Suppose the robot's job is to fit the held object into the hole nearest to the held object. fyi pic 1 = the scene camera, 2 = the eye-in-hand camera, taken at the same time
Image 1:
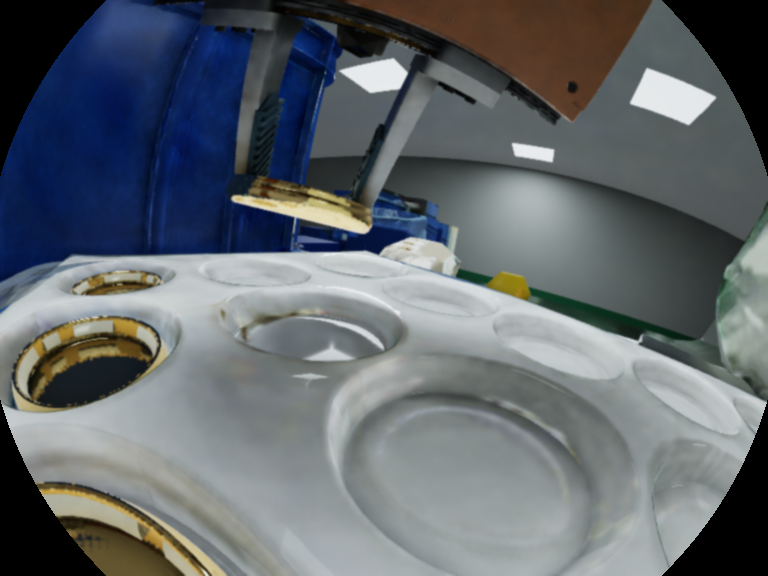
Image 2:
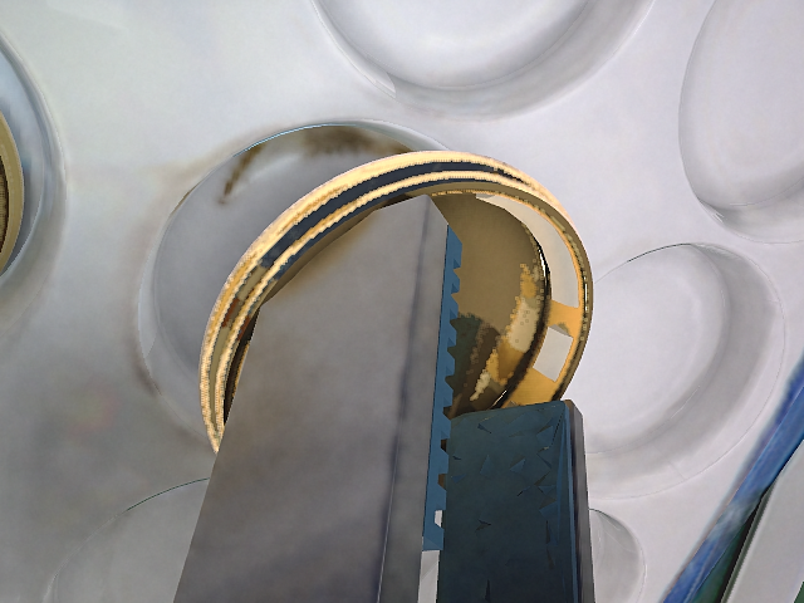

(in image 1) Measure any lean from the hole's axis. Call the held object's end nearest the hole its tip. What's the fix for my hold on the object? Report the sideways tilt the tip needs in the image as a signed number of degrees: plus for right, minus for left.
8°
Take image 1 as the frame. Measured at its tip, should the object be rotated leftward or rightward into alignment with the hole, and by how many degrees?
Rightward, 8°
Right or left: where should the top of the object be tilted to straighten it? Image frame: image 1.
left
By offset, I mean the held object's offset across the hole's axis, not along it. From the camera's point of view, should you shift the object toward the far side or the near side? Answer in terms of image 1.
The near side
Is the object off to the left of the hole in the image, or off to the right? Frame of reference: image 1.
It's off to the left.
